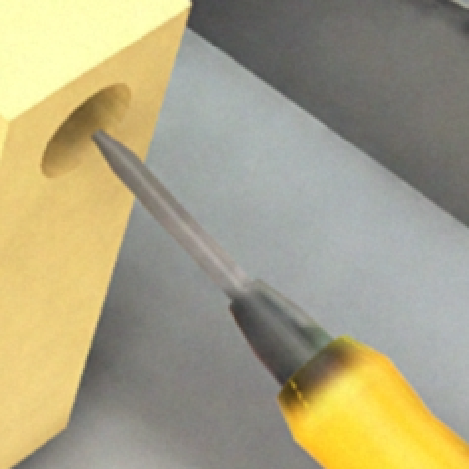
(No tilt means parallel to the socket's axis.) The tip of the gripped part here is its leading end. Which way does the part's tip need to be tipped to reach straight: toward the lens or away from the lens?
Away from the lens, by 5°.
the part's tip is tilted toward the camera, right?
yes
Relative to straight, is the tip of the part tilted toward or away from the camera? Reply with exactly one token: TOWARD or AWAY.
TOWARD
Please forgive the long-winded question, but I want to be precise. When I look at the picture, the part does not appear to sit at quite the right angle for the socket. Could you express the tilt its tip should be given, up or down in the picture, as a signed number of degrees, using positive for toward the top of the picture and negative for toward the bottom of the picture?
-4°
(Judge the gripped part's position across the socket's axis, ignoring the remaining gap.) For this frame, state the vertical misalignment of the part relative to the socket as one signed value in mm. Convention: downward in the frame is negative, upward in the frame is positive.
+0.7 mm
